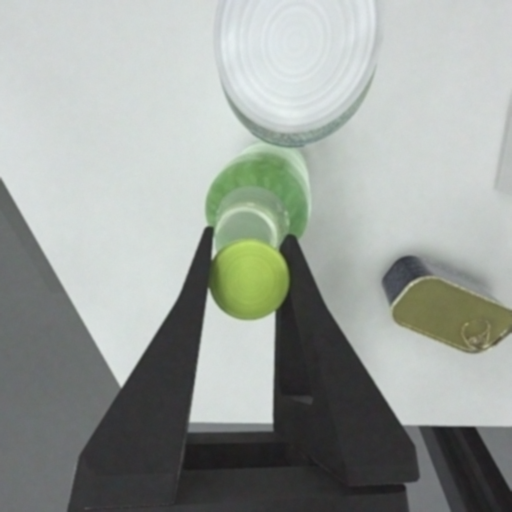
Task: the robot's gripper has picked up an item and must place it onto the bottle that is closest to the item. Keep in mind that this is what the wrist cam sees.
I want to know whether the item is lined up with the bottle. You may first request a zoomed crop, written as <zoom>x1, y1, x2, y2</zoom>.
<zoom>180, 190, 350, 360</zoom>
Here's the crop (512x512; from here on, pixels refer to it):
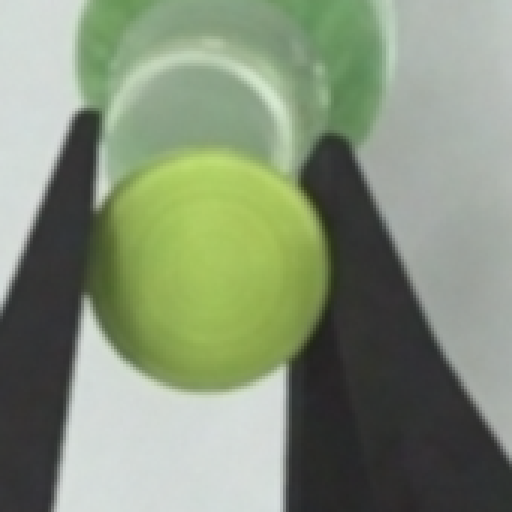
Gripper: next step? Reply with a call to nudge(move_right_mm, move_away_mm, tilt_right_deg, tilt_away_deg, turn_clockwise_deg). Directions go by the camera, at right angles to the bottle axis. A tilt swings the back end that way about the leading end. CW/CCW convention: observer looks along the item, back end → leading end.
nudge(-5.9, -2.5, -6, 31, 0)
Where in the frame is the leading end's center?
(200, 263)
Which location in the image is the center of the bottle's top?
(187, 170)
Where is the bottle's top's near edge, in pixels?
(211, 93)
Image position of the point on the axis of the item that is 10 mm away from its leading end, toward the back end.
(210, 270)
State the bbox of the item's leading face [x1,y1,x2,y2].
[84, 148, 312, 376]
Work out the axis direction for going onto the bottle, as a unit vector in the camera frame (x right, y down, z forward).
[0.12, -0.46, 0.88]
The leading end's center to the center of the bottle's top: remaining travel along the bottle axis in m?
0.0191 m
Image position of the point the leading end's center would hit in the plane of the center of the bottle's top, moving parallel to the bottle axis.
(219, 196)
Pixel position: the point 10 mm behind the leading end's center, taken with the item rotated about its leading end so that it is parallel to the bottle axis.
(188, 306)
